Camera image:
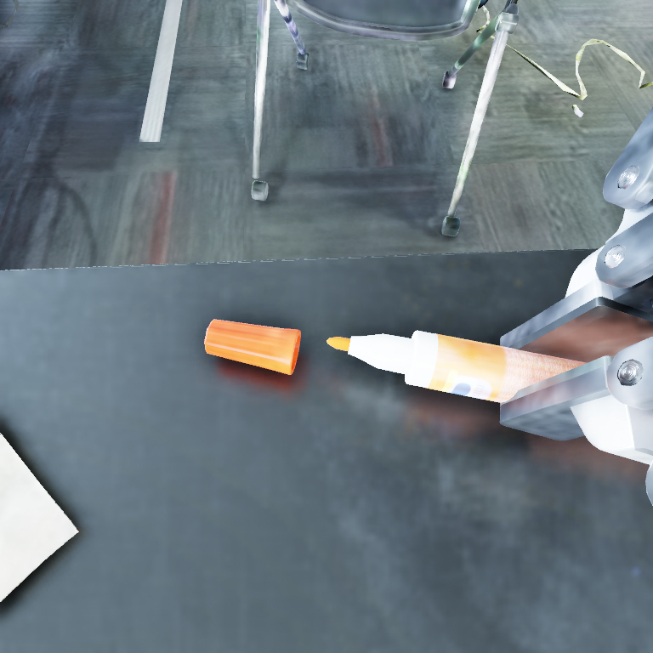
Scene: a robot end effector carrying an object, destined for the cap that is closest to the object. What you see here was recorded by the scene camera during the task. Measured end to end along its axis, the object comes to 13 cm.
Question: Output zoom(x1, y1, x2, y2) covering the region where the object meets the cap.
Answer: zoom(240, 220, 430, 410)
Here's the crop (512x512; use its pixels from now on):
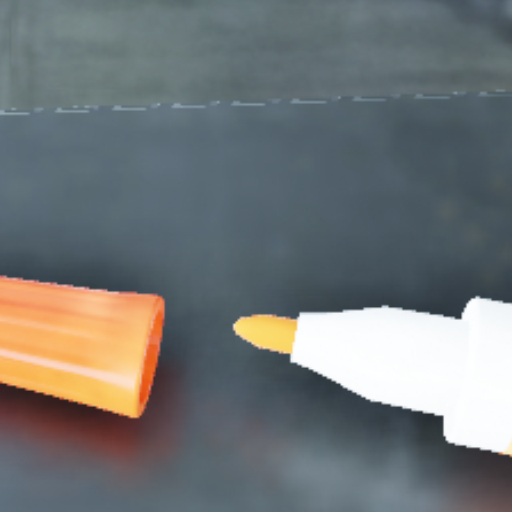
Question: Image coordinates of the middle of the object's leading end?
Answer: (233, 325)
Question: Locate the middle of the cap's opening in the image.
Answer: (150, 357)
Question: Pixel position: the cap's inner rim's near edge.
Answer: (144, 357)
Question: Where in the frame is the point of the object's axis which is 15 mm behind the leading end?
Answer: (367, 351)
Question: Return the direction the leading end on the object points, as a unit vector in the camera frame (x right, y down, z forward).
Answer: [-0.98, -0.19, 0.07]
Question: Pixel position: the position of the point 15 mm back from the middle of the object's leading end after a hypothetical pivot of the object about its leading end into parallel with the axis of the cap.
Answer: (367, 351)
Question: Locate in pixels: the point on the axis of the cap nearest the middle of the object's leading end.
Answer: (227, 372)
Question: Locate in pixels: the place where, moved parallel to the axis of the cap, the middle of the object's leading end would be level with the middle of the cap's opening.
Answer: (153, 309)
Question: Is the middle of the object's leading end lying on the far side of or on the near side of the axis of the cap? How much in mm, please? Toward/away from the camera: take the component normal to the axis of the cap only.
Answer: Unclear from this view: somewhere between 8 mm to the near side and 2 mm to the far side. I'd look again from closer, or from another side.
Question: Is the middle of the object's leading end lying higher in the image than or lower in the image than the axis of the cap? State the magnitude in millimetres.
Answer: 5 mm higher
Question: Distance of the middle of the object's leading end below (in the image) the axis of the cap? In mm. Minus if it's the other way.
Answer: -5
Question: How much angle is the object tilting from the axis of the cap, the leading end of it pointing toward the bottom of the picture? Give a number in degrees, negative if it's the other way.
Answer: -0.1
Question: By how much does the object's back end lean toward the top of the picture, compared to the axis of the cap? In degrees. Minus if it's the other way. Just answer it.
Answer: -0.1
